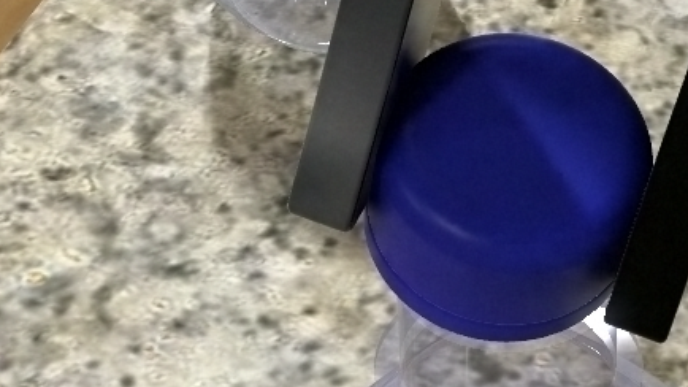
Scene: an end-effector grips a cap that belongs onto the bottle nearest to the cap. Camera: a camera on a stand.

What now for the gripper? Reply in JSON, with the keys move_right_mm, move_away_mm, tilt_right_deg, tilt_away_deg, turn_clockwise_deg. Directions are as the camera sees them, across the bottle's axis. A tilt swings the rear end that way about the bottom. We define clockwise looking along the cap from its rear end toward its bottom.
{"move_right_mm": 1.1, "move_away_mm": -1.1, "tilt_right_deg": -8, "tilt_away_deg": 18, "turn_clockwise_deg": 0}
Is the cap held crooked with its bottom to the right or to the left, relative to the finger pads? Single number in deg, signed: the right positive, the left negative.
0
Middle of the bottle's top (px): (507, 273)
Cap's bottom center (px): (497, 223)
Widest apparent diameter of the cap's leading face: 270 px
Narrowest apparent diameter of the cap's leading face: 230 px
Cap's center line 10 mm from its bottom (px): (509, 176)
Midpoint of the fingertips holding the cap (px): (490, 233)
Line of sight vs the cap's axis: 32°
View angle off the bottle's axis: 47°
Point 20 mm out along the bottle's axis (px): (506, 139)
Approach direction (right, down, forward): [0.06, 0.76, 0.65]
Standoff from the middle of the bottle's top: 7 mm
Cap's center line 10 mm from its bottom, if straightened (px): (496, 155)
